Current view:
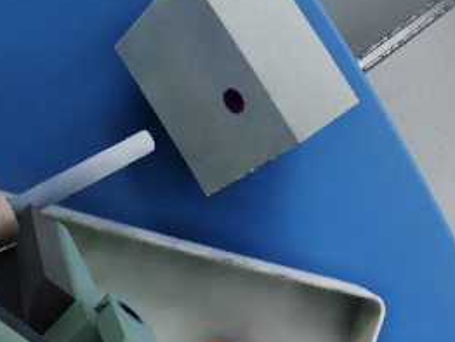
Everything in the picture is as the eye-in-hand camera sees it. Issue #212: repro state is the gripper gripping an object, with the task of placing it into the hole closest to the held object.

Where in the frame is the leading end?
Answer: (150, 139)
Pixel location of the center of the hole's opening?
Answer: (233, 101)
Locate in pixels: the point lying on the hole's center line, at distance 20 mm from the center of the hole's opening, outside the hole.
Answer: (185, 128)
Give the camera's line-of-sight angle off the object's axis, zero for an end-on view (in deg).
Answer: 71 deg
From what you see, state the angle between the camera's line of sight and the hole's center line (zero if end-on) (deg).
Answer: 50 deg
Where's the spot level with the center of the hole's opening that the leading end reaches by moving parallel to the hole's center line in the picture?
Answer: (238, 90)
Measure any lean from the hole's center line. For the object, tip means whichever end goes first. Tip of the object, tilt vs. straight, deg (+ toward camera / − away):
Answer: 14°
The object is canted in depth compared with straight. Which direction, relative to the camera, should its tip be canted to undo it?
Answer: Away from the camera
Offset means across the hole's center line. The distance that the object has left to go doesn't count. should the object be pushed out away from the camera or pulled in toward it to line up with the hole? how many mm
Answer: pushed out away from the camera, 4.2 mm
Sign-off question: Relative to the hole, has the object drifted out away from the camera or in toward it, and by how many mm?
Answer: In toward the camera, 4.2 mm
